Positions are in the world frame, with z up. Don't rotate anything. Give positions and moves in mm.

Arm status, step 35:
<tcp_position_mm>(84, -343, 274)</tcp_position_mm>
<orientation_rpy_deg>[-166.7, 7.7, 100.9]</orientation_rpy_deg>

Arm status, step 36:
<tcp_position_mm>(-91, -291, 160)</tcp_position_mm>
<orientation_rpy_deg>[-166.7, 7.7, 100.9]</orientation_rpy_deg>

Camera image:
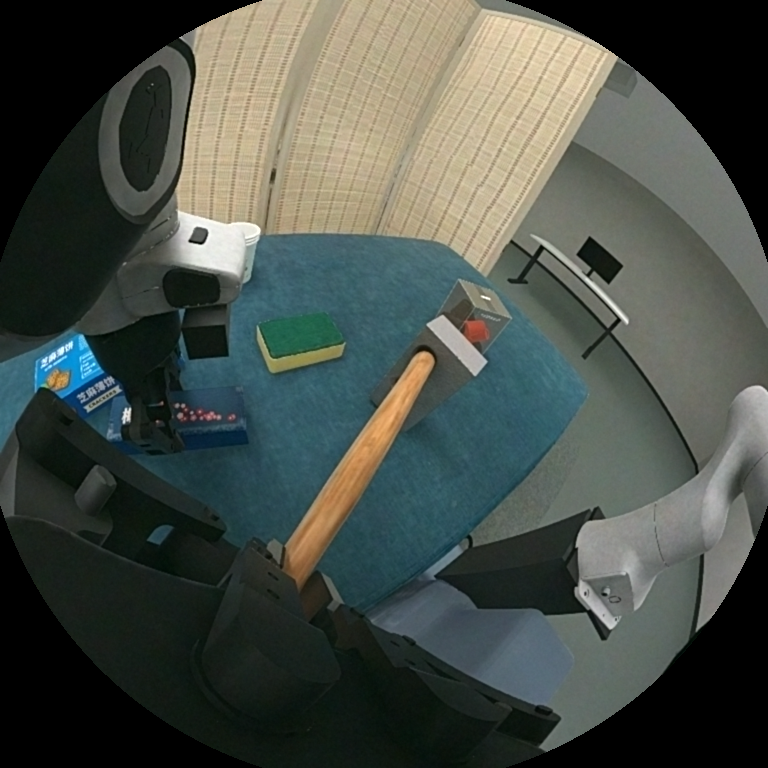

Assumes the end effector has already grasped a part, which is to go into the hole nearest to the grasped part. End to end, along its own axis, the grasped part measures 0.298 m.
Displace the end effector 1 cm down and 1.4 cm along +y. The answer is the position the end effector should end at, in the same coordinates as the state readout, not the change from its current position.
(-91, -277, 150)
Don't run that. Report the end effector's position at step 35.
(84, -343, 274)
